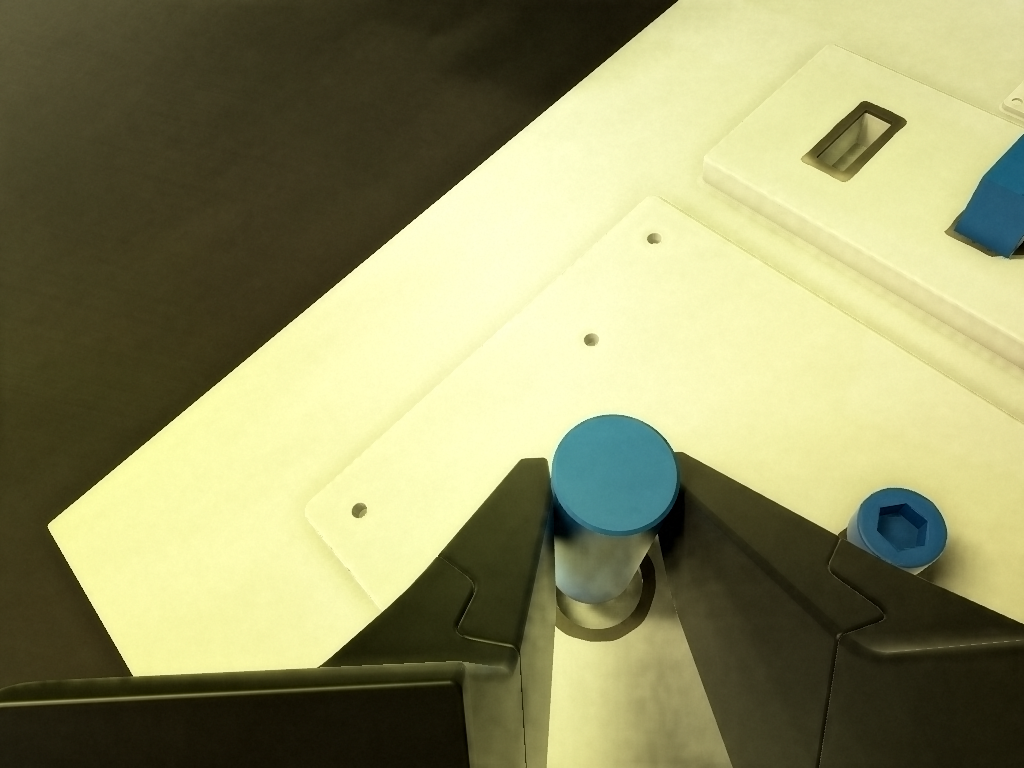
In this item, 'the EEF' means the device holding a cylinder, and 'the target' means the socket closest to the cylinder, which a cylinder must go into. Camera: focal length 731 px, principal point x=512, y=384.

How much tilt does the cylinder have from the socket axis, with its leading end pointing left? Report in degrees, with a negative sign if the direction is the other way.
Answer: 8

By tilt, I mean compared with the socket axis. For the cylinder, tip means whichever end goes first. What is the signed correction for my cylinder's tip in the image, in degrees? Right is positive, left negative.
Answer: 8°

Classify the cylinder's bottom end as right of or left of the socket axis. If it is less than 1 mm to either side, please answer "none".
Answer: none

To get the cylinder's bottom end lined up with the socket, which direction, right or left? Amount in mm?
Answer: right, 1 mm

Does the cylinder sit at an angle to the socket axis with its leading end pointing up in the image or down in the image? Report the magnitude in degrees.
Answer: up, 1°

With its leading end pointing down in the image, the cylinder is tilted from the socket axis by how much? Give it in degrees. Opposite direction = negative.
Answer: -1

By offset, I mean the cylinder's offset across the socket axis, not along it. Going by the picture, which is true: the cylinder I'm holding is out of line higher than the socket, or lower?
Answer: higher
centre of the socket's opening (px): x=596, y=581
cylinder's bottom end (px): x=590, y=560
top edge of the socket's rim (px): x=593, y=535
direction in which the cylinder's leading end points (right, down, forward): [0.03, 0.44, 0.90]
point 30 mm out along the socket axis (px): x=580, y=537
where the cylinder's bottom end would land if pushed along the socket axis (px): x=592, y=564
